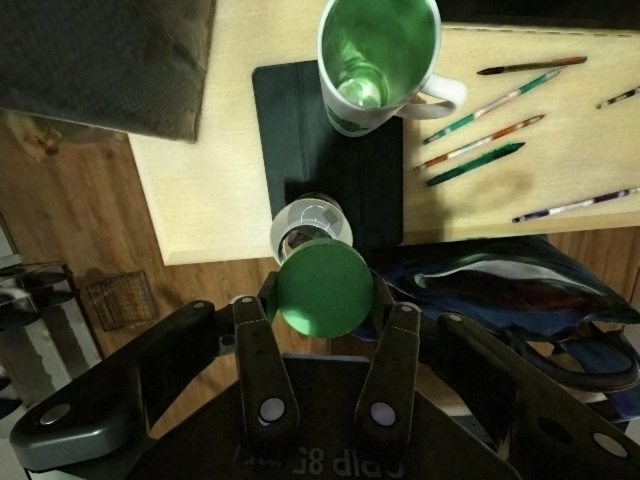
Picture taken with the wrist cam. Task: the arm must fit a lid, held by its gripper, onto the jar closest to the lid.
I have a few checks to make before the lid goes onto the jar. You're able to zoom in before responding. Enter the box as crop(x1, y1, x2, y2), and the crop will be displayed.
crop(240, 160, 400, 320)
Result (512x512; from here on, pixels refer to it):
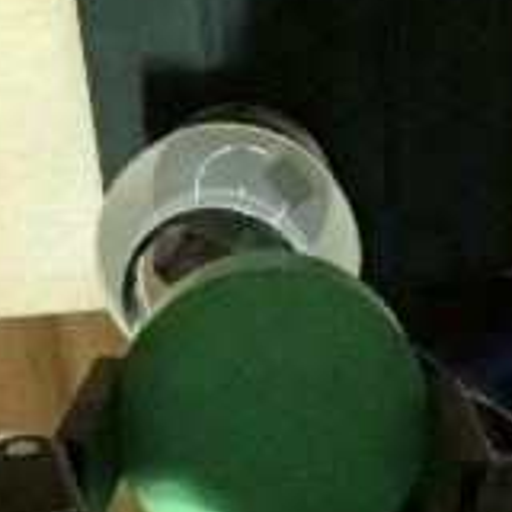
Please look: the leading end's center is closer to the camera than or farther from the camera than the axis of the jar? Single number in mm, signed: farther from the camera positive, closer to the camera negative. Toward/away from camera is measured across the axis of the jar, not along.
6.1
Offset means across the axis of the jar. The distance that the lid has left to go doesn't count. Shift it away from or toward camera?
Toward
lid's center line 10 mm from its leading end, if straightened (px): (269,414)
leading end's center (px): (269,392)
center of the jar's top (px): (216,299)
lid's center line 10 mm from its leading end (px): (270,409)
